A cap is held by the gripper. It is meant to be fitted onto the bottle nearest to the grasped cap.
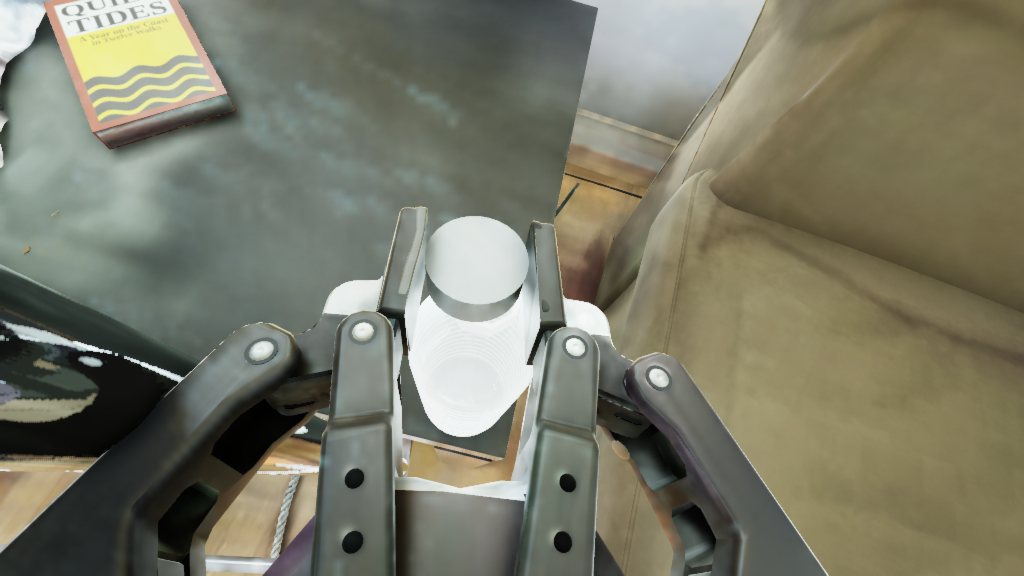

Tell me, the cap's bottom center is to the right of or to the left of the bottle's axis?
Left
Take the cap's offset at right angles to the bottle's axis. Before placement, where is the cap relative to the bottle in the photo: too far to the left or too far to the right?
It's too far to the left.
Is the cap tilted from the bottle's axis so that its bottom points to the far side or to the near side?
Near side
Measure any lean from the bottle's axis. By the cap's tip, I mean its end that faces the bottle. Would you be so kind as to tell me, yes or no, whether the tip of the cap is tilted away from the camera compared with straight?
No
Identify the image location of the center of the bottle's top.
(486, 293)
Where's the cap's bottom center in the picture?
(474, 278)
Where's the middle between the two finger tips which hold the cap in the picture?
(479, 236)
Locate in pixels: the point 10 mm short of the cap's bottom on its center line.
(477, 261)
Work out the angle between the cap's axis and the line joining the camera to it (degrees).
30 deg
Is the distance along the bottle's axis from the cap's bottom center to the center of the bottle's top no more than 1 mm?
No
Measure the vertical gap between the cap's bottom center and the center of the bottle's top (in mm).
9.4 mm
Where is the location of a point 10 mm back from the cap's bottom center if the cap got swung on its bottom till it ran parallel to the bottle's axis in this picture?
(476, 263)
